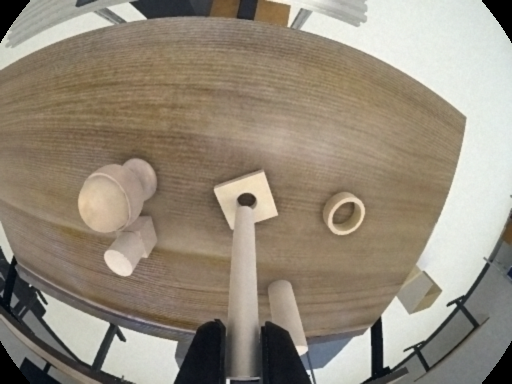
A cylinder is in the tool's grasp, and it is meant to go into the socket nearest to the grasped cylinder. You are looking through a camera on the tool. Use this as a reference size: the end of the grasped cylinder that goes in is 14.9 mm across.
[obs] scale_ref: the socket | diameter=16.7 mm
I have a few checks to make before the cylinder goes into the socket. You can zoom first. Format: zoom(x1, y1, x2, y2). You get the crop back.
zoom(200, 180, 300, 280)
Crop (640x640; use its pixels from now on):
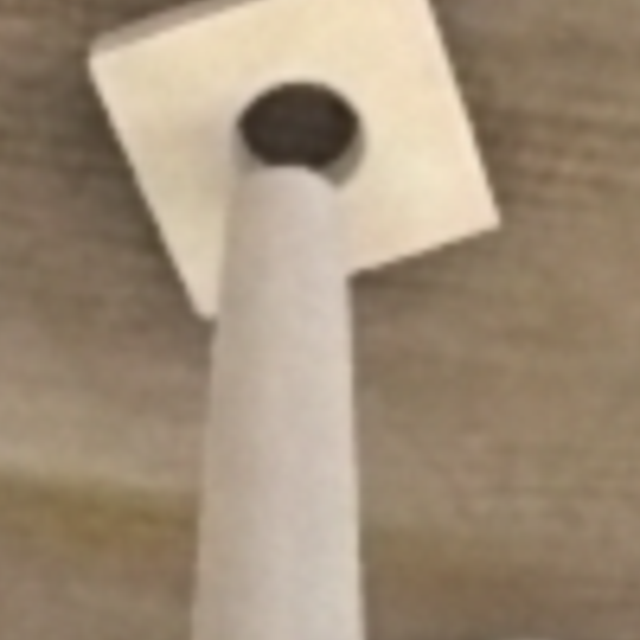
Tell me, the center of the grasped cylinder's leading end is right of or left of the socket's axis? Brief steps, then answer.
Leading end at [284, 214], socket at [299, 142]
Gap along the axis ≈ 17.5 mm
Pushed straight in, it lands at [284, 156]
Its miss has a component of 15.3 px left
Scale that way ≈ 7.38 px/mm
Offset = 15.3 / 7.38 = 2.1 mm
Final answer: left
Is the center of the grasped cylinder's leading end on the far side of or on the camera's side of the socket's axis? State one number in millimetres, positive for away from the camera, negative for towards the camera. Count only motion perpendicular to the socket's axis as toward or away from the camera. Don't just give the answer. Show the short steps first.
Leading end at [284, 214], socket at [299, 142]
Gap along the axis ≈ 17.5 mm
Pushed straight in, it lands at [284, 156]
Its miss has a component of 13.2 px away from the camera
Scale that way ≈ 6.74 px/mm
Offset = 13.2 / 6.74 = 2.0 mm
Final answer: 2.0
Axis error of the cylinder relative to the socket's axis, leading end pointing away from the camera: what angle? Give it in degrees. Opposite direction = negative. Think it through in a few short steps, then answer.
If it were straight, the cylinder would be seen about 27° from end-on
It's seen about 36° from end-on
Its tail end leans 36 - 27 = 9° away from the camera, so its leading end points towards the camera
Final answer: -9
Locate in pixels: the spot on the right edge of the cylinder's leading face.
[344, 213]
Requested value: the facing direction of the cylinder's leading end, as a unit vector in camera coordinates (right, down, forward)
[-0.05, -0.51, 0.86]
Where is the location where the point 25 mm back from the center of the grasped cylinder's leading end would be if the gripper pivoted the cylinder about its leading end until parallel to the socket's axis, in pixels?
[286, 320]
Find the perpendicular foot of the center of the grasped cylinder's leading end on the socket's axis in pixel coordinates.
[301, 200]
